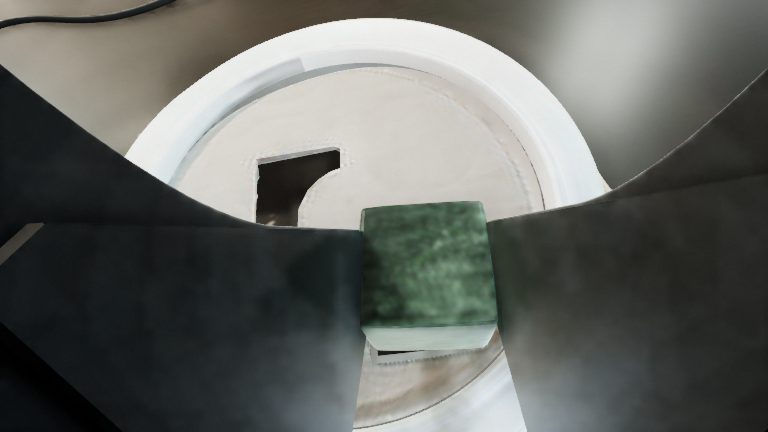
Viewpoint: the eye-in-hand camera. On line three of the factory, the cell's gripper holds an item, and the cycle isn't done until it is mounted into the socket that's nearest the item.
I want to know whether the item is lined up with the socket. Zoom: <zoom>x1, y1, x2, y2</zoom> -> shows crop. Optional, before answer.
<zoom>270, 152, 550, 432</zoom>
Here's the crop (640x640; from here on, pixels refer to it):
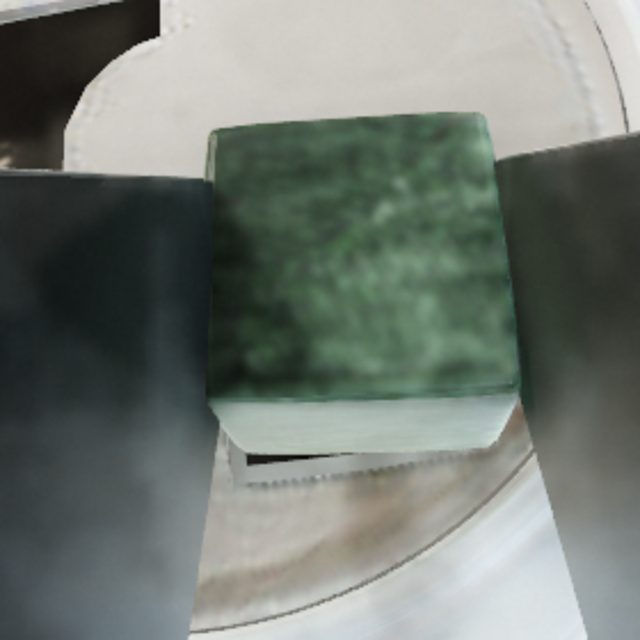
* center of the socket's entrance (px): (345, 343)
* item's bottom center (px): (360, 331)
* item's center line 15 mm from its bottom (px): (356, 292)
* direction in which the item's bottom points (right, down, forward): [0.12, 0.45, 0.88]
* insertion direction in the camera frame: [0.11, 0.43, 0.90]
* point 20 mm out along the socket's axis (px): (341, 302)

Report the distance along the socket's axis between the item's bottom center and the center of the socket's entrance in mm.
Unclear from nearly end-on: probably 12 to 28 mm. A look from the side would help.
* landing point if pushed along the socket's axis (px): (362, 363)

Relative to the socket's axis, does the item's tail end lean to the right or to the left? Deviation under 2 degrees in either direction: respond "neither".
neither

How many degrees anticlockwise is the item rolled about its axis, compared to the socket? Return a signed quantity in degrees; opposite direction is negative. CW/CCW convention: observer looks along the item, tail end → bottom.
-7.5

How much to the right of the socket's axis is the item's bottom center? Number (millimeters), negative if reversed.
2.1

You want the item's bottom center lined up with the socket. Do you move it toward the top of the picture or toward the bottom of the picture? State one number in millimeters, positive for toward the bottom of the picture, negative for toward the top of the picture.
-2.9

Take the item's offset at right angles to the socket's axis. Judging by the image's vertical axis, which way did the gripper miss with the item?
Down
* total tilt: 1.6 degrees
